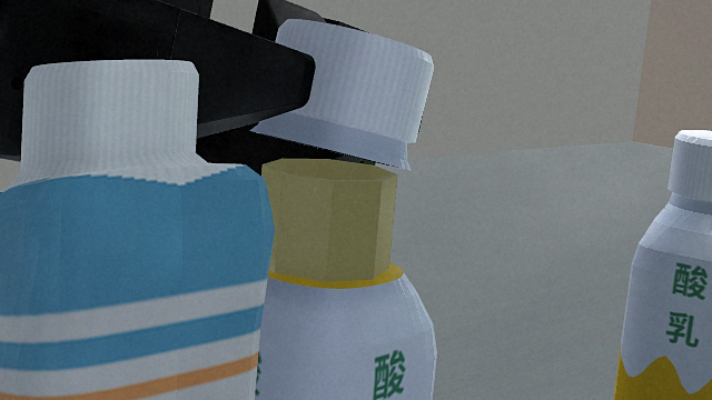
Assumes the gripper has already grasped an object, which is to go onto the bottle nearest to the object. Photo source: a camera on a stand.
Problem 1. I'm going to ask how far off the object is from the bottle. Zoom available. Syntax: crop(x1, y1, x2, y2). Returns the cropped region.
crop(190, 20, 480, 310)
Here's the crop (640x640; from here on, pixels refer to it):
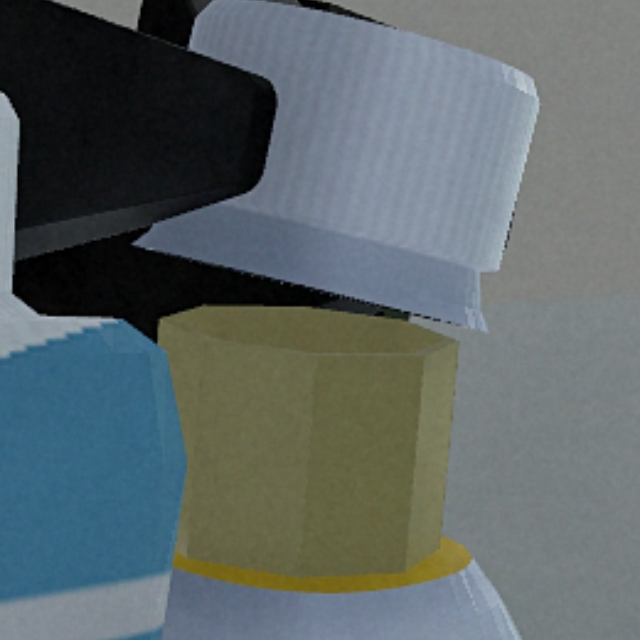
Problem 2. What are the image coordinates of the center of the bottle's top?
[309, 329]
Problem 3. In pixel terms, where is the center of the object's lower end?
[311, 289]
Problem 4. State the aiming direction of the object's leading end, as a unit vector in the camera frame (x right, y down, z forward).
[-0.24, 0.97, 0.03]
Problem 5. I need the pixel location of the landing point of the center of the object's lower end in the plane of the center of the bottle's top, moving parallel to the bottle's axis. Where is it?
[308, 330]
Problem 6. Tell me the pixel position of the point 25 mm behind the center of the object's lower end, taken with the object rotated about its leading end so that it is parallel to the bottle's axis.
[331, 48]
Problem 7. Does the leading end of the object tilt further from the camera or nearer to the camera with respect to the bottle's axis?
Nearer
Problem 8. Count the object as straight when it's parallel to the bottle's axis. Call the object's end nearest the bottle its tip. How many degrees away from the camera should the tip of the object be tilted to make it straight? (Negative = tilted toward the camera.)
8.8°
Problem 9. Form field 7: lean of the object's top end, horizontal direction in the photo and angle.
Right, 9.1°
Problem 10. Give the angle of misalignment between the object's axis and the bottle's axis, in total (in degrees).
12.7 deg
